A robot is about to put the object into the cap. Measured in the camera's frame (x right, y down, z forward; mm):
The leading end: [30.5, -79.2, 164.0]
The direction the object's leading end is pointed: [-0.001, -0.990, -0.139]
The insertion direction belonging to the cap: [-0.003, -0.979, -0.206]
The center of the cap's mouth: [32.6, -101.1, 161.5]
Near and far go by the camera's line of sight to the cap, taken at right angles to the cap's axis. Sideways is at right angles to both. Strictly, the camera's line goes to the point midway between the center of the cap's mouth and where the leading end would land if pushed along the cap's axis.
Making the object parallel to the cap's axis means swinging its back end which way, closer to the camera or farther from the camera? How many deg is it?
3.8° farther
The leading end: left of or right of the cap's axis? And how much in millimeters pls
1.8 mm left
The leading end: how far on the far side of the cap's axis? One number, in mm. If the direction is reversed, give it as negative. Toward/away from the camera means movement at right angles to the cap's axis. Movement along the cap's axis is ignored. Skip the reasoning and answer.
-2.4
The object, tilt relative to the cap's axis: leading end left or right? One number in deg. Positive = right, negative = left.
-0.6
